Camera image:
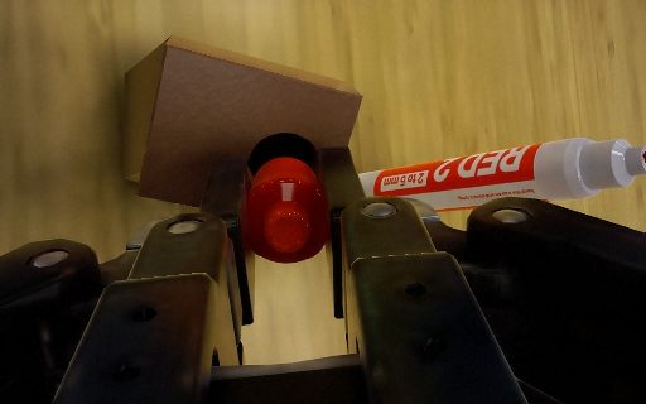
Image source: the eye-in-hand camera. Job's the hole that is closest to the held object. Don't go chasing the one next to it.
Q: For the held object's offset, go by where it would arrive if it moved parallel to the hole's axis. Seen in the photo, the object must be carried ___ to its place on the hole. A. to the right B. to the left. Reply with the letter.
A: A
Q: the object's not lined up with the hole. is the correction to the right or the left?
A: to the right
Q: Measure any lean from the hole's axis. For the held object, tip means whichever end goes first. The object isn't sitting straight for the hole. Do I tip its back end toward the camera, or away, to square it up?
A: Away
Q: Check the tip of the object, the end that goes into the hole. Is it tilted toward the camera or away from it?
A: Away from it
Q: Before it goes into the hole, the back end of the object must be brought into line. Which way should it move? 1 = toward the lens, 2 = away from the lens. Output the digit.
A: 2
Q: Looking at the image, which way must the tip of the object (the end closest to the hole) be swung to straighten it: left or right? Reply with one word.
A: left
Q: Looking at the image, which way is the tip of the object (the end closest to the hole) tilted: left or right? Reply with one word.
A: right
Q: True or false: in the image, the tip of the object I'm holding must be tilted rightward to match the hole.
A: False
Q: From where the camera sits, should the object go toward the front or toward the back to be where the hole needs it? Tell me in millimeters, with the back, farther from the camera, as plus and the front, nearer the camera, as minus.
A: -4 mm
